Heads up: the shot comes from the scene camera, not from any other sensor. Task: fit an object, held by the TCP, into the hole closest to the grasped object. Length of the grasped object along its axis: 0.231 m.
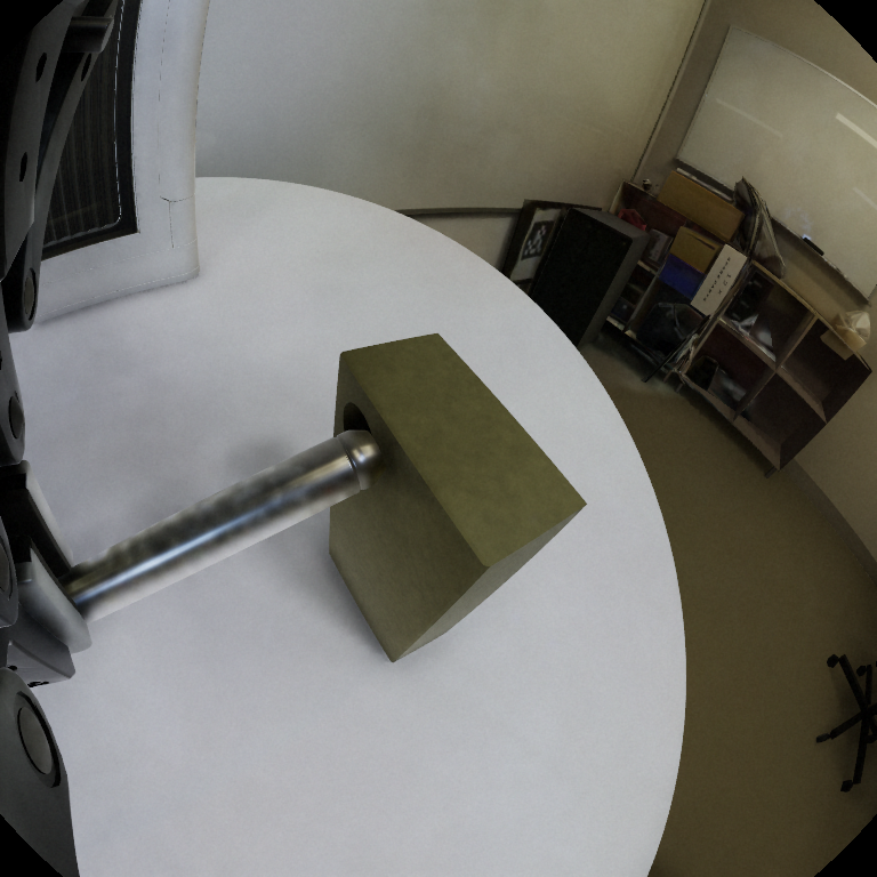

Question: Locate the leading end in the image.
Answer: (380, 449)

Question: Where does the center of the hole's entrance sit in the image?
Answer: (358, 439)

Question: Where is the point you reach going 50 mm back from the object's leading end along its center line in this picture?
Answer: (133, 559)

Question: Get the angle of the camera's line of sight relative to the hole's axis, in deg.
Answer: 70.2°

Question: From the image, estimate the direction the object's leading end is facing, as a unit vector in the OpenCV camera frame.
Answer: [0.84, -0.38, 0.38]

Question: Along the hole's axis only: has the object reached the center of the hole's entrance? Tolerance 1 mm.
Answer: yes

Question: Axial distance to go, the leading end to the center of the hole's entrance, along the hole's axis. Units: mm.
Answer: 0 mm

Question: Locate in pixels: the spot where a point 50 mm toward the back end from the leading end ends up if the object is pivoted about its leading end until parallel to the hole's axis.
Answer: (111, 542)

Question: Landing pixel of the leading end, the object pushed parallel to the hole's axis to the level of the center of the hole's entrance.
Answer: (381, 448)

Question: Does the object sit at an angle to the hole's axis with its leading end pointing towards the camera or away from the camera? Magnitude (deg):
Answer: towards, 8.0°

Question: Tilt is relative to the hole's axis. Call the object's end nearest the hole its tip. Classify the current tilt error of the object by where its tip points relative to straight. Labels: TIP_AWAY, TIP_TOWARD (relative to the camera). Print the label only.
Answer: TIP_TOWARD

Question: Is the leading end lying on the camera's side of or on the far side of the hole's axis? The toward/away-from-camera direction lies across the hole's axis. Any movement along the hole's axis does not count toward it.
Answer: camera's side

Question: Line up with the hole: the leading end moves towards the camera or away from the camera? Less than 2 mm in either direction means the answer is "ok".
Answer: away

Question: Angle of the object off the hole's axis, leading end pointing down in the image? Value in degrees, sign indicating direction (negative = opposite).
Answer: -4.7

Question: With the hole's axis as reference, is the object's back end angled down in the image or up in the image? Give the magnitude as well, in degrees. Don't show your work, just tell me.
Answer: down, 4.7°
